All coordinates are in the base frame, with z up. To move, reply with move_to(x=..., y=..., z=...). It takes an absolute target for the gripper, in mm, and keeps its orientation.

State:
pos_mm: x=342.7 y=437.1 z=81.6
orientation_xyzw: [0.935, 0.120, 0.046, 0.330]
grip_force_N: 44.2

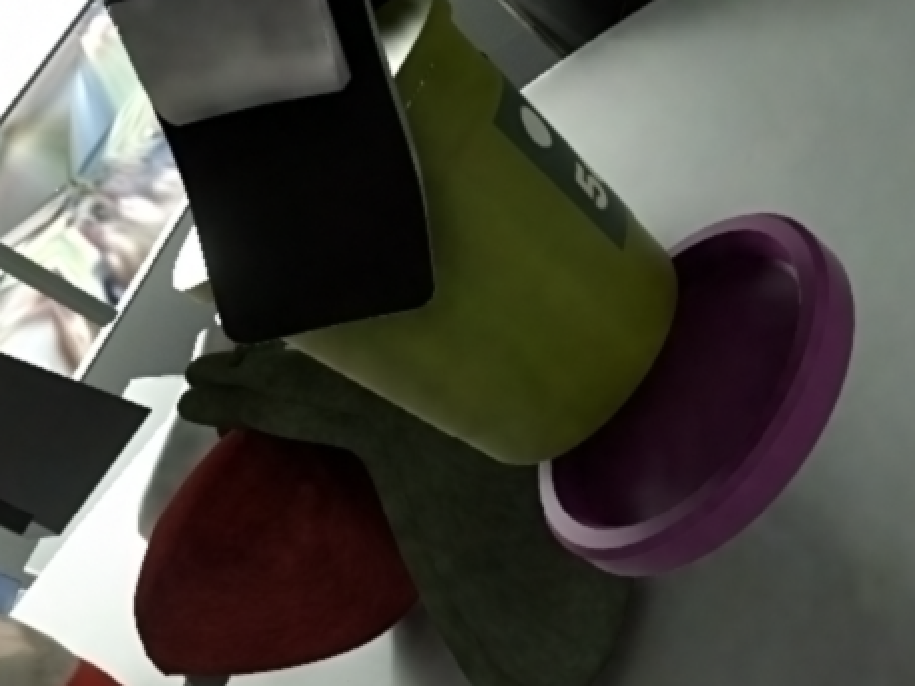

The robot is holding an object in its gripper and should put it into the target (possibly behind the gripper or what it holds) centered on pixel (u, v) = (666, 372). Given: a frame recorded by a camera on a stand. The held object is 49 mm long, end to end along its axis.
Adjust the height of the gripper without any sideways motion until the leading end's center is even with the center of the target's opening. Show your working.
Now at x=342.7 y=437.1 z=81.6
Move by x=0.0 y=0.0 z=-2.4
x: 342.7 + 0.0 = 342.7
y: 437.1 + 0.0 = 437.1
z: 81.6 - 2.4 = 79.2
Answer: move_to(x=342.7, y=437.1, z=79.2)
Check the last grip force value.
44.2 N
